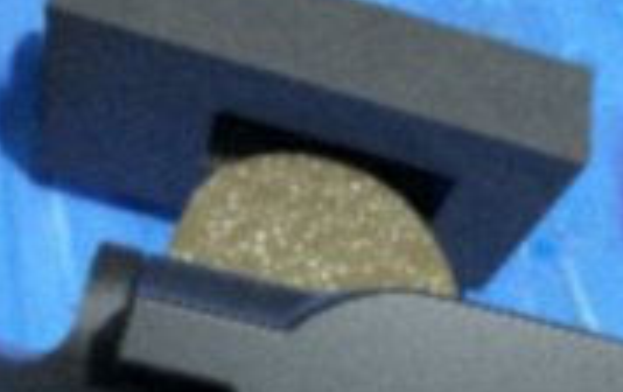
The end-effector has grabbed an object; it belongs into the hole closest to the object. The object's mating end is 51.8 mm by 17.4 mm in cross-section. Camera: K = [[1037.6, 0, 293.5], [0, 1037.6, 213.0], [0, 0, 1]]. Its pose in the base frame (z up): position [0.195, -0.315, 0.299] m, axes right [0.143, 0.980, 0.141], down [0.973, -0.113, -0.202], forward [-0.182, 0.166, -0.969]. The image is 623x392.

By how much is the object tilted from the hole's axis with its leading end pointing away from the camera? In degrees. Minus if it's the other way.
4
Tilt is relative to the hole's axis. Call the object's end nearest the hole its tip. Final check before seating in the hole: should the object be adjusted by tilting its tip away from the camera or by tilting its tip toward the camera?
It should be adjusted by tilting its tip 4° toward the camera.
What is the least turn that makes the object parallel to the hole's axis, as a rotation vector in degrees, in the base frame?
[1, 3, 0]
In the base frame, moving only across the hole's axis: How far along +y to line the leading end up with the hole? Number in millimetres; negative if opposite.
0
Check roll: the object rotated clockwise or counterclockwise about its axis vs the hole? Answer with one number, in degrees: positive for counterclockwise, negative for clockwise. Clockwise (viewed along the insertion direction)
0
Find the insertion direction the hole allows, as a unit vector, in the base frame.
[-0.87, 0.36, -0.33]
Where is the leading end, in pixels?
(324, 181)
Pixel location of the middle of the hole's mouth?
(326, 172)
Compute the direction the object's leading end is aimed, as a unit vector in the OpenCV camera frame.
[0.17, -0.78, 0.60]
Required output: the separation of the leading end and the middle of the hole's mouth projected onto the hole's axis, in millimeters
4 mm
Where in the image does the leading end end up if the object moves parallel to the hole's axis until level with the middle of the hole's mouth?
(326, 168)
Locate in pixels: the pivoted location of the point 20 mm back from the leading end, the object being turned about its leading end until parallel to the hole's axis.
(308, 254)
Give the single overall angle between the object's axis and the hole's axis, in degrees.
4 degrees
